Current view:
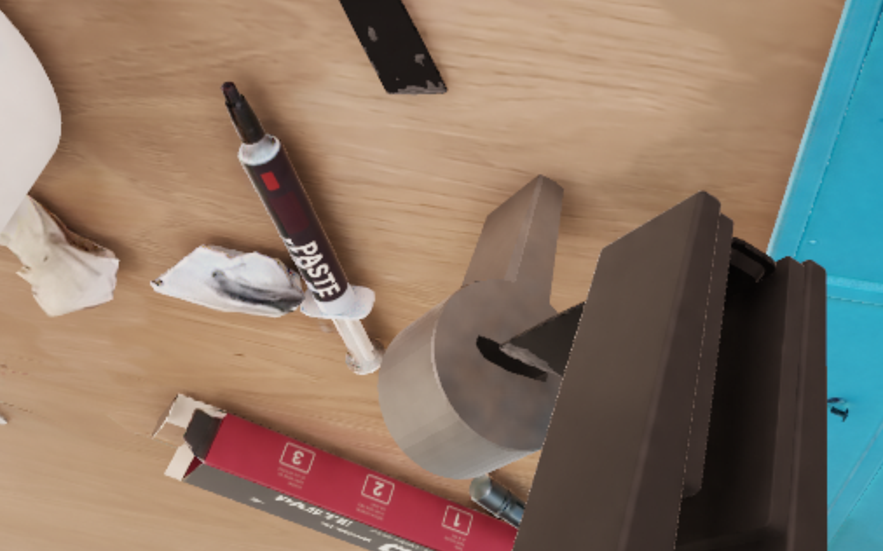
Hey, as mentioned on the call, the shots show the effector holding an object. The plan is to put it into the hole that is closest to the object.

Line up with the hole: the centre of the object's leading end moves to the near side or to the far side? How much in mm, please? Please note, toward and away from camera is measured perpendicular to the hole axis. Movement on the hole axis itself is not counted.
far side, 10.2 mm
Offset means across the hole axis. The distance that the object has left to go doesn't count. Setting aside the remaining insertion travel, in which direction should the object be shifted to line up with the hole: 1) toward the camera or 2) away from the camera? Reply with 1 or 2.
2
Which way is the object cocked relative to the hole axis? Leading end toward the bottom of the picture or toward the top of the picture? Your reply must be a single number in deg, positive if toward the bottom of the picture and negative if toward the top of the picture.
-2
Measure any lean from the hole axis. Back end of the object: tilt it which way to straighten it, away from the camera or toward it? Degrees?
Away from the camera, 3°
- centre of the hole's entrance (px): [512, 361]
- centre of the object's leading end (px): [528, 363]
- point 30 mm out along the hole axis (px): [598, 311]
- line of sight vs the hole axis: 38°
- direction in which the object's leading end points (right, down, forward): [-0.56, 0.38, 0.74]
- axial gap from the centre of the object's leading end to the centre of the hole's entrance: 17.2 mm
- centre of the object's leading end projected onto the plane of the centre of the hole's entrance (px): [481, 389]
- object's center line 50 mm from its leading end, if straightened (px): [709, 262]
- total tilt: 4°
